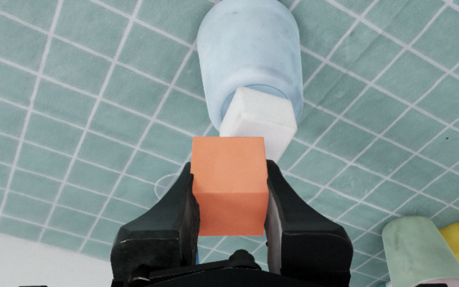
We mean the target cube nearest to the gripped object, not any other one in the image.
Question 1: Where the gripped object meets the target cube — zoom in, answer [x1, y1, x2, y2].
[140, 57, 370, 287]
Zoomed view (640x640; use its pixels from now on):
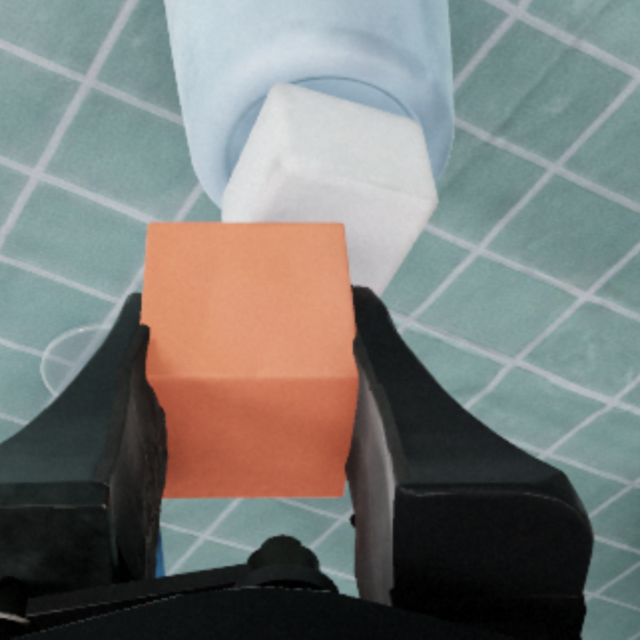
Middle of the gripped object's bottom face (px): [244, 287]
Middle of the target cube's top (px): [328, 245]
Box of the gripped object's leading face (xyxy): [147, 219, 344, 347]
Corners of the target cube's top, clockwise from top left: [281, 161], [441, 204], [369, 318], [222, 284]
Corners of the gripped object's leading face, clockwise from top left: [147, 219], [344, 220], [331, 347], [155, 347]
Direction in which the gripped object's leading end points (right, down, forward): [-0.01, -0.71, 0.71]
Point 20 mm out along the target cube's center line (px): [336, 320]
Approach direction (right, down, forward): [-0.02, -0.68, 0.73]
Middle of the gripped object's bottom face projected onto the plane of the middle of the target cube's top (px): [243, 247]
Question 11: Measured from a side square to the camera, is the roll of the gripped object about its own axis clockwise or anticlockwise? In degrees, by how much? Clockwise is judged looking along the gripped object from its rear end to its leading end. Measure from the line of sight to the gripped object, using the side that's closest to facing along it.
1 degree clockwise
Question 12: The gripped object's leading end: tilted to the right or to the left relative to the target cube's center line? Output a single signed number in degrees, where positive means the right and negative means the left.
+1
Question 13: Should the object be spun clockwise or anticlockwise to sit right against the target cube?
clockwise
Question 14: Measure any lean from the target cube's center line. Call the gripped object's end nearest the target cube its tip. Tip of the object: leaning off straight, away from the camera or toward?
Toward
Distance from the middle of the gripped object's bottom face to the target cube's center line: 16.6 mm
